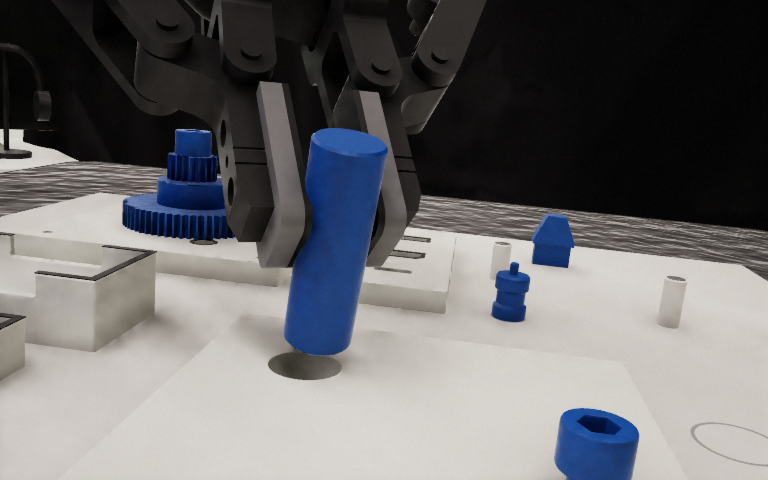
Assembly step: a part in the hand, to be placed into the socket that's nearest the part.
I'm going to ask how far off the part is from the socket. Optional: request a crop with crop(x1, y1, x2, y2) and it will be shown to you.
crop(90, 20, 470, 400)
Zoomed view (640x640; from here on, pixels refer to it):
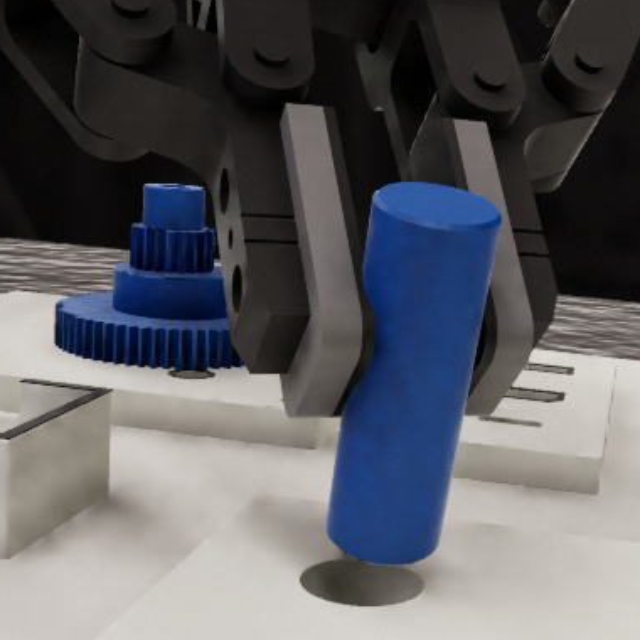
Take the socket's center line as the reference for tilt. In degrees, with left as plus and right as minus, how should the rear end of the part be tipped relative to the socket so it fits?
+4°
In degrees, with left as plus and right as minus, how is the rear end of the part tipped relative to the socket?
-4°
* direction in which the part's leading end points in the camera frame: [-0.18, 0.89, 0.42]
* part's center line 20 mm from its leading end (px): (403, 408)
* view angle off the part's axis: 56°
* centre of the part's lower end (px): (382, 534)
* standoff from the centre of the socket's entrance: 6.0 mm
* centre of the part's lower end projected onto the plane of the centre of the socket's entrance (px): (379, 574)
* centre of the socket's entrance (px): (362, 580)
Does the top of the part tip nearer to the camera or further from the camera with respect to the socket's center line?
nearer
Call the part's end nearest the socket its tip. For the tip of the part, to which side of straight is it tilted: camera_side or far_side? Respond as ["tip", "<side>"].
["tip", "far_side"]
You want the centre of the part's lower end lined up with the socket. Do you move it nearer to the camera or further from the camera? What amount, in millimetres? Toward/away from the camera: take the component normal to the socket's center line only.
2.3 mm nearer
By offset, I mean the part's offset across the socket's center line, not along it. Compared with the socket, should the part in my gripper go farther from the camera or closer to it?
It should go closer to the camera.
